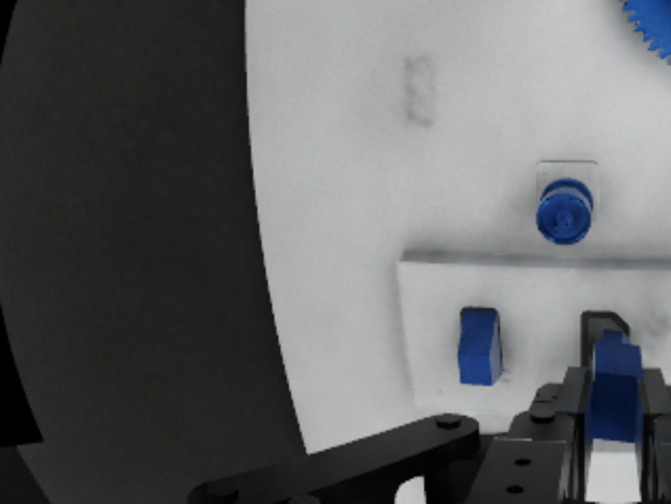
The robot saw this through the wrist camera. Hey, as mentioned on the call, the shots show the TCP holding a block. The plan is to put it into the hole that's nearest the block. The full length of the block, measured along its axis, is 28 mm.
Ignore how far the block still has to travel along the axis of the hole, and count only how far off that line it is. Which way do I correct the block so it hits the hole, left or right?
left
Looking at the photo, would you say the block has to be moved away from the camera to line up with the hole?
No
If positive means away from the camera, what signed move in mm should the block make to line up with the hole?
-2 mm
